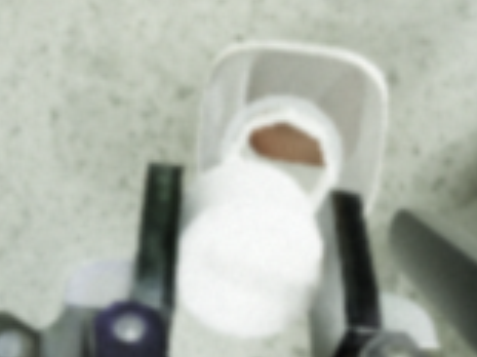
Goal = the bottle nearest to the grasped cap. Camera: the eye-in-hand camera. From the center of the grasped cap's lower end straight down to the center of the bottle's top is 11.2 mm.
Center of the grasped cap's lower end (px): (244, 227)
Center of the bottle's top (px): (280, 170)
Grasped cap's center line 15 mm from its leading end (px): (248, 256)
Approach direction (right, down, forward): [0.14, -0.29, 0.95]
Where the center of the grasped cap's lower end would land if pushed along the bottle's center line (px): (249, 214)
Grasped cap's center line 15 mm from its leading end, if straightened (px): (235, 246)
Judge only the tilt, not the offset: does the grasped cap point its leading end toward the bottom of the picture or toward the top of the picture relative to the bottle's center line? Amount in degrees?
8 degrees up
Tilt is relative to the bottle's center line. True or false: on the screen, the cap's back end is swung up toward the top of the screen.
False
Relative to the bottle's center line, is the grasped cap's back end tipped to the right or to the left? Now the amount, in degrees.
10 degrees right
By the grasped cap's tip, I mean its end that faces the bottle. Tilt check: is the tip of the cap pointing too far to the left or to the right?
left
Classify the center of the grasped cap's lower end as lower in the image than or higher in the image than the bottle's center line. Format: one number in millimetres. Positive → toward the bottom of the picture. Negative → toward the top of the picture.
+11.0
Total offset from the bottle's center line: 13.1 mm
